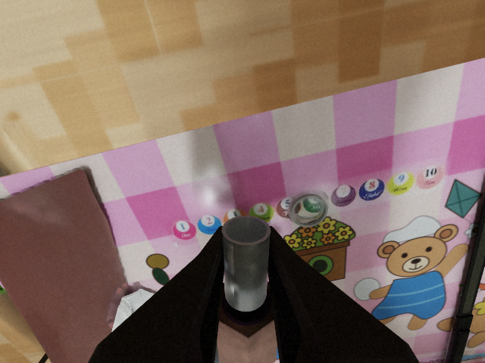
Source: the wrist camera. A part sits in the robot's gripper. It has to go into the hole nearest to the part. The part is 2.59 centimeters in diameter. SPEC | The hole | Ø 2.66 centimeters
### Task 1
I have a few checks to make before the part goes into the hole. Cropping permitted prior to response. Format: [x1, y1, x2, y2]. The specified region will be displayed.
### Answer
[170, 200, 330, 360]
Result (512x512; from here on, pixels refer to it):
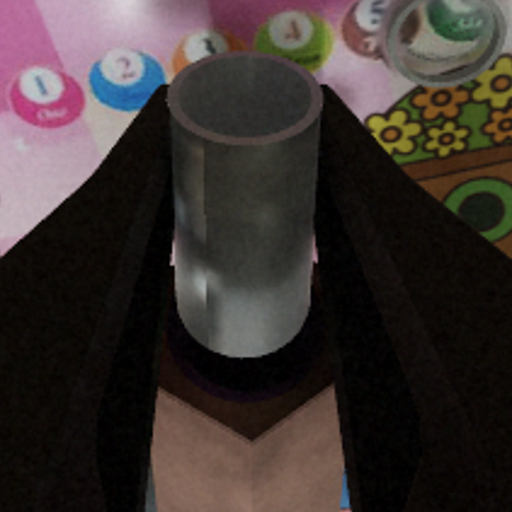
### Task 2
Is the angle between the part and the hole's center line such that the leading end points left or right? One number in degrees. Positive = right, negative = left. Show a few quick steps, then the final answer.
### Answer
Leading end at (243,292)
30 mm back along its center line: (244,172)
If it were straight, that would be at (241,174)
The difference has a component of 2.4 px right
At about 5.65 px/mm, that's 2.4 / 5.65 = 0.4 mm
Its tail end leans asin(0.4 / 30) = 1° that way, so its leading end points left
=> -1
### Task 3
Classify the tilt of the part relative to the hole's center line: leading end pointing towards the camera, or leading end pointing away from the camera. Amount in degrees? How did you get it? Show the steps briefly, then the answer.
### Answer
If it were straight, the part would be seen about 38° from end-on
It's seen about 38° from end-on
Its tail end leans 38 - 38 = 0°
=> 0°
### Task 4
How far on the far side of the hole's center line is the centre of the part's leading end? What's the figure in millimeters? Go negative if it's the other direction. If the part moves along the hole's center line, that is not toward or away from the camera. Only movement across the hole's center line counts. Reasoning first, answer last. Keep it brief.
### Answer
Leading end at (243,292), hole at (245,318)
Gap along the axis ≈ 3.4 mm
Pushed straight in, it lands at (243,304)
Its miss has a component of 14.6 px away from the camera
Scale that way ≈ 4.77 px/mm
Offset = 14.6 / 4.77 = 3.1 mm
=> 3.1
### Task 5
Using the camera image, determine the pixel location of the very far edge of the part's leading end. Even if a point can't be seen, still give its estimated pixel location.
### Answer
(242,238)
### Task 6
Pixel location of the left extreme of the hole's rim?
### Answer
(176,318)
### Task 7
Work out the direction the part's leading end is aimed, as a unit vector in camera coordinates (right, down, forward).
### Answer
[0.00, 0.92, 0.38]
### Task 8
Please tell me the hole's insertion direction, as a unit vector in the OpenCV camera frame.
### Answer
[0.01, 0.92, 0.39]
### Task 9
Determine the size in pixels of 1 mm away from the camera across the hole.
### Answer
4.9
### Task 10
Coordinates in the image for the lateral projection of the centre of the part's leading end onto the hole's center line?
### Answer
(245,306)
